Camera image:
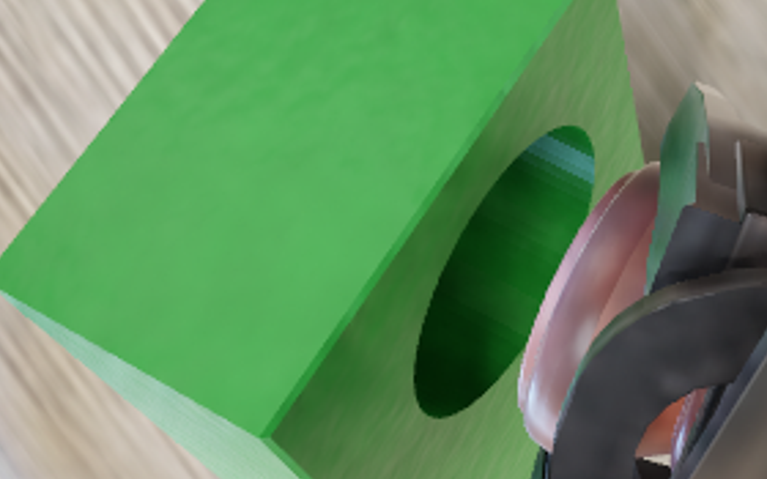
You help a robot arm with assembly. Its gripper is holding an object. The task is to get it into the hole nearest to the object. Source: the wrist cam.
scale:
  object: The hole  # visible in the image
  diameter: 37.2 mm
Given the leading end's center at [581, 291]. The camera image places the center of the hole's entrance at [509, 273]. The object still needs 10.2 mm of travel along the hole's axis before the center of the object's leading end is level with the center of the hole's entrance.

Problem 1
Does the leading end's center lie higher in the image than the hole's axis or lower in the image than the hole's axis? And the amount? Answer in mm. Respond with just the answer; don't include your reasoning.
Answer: Higher, 2 mm
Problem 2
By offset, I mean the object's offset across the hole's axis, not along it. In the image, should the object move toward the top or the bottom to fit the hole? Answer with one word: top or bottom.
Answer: bottom
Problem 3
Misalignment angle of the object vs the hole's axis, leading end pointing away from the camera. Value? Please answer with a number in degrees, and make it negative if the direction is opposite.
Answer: -4
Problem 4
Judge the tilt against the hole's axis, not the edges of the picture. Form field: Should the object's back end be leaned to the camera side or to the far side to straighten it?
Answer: The back end should be leaned 4° to the camera side.
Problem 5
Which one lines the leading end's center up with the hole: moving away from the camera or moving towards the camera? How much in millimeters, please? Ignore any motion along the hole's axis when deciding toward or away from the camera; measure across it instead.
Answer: Away, 5 mm
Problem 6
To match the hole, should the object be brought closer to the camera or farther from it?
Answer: Farther
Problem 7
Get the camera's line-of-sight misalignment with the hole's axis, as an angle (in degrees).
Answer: 70°
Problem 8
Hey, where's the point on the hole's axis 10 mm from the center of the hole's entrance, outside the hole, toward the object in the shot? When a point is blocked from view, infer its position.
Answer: [583, 312]
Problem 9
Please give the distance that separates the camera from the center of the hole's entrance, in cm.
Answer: 17.6 cm
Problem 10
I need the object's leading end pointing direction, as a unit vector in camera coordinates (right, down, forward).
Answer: [-0.89, -0.42, 0.16]
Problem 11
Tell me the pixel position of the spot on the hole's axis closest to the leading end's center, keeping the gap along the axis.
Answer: [585, 313]
